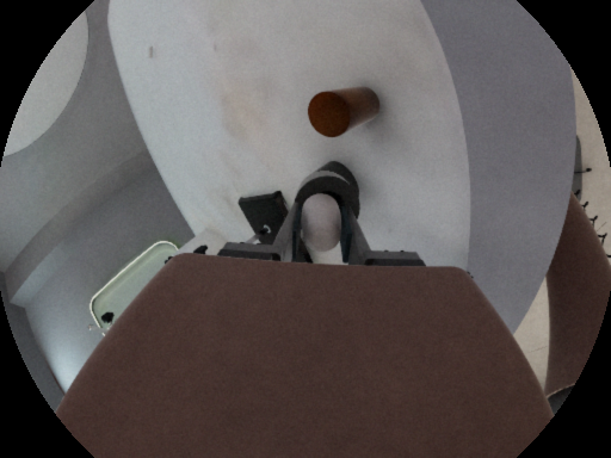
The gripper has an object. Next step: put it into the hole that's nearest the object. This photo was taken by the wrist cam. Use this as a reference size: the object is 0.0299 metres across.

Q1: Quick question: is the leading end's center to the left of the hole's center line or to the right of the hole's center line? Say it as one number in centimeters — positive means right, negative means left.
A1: -0.54

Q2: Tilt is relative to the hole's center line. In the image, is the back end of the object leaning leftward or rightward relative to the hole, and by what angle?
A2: Leftward, 3°

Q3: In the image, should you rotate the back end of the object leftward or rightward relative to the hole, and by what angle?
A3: Rightward, 3°

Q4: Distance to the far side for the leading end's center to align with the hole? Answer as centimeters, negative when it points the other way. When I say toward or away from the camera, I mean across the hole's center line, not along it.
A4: 0.15

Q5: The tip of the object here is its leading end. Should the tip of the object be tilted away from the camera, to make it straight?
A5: Yes

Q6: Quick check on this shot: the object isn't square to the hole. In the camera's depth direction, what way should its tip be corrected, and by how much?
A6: Away from the camera, 7°
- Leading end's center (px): (320, 210)
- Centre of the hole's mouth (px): (327, 209)
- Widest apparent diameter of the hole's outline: 37 px
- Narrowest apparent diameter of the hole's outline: 35 px
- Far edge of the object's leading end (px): (324, 226)
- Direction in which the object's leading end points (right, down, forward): [0.04, -0.49, 0.87]
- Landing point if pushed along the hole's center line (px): (320, 209)
